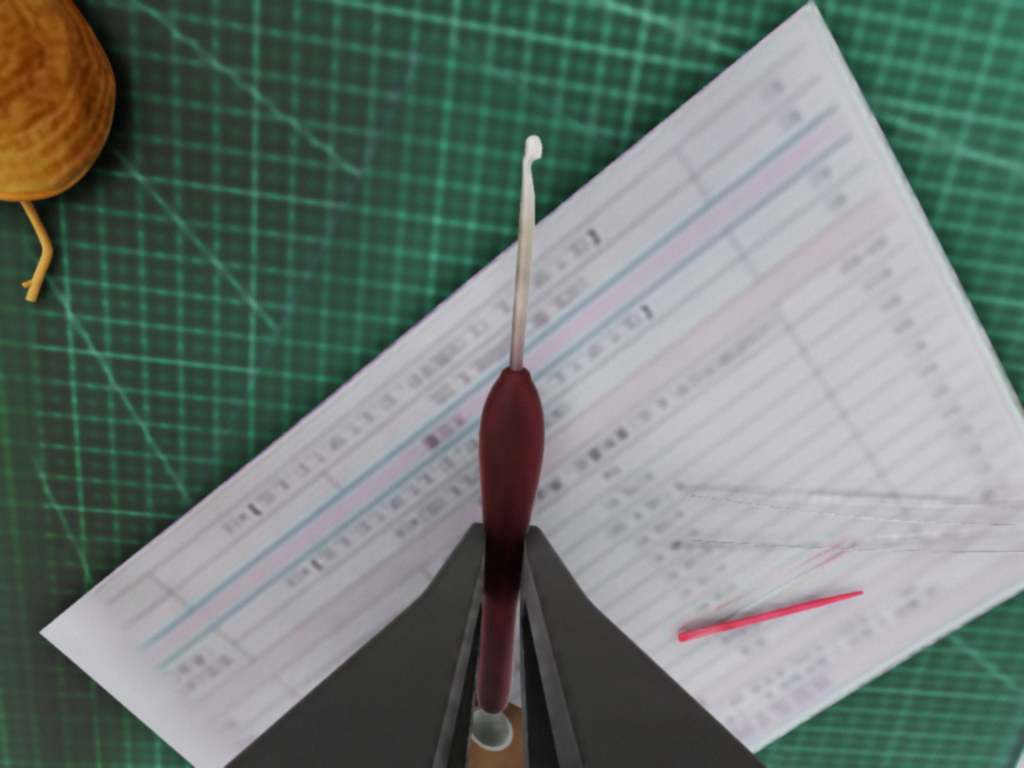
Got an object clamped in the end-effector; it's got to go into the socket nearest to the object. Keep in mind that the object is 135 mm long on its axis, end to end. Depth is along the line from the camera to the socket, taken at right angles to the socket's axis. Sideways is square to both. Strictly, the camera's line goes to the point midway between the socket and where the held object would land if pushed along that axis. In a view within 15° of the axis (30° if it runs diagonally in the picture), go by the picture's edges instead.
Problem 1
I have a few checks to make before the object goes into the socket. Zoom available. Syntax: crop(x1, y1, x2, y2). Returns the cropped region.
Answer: crop(410, 598, 580, 768)
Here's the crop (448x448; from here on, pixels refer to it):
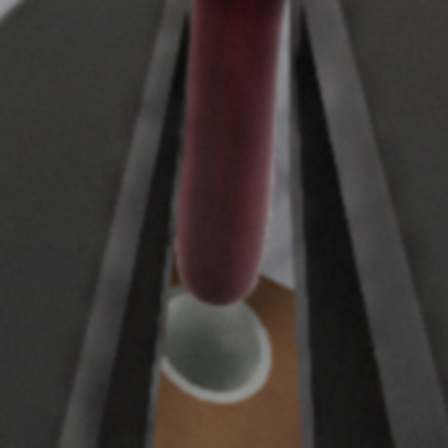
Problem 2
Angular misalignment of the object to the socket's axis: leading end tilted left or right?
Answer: right
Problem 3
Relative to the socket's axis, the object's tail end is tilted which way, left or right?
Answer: left
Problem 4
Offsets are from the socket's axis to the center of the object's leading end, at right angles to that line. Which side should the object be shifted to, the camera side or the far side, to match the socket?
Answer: The camera side, 4.1 mm.
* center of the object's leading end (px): [217, 286]
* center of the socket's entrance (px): [209, 340]
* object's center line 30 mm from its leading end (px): [231, 95]
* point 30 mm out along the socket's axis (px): [336, 168]
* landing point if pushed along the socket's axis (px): [214, 290]
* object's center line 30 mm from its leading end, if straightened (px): [341, 112]
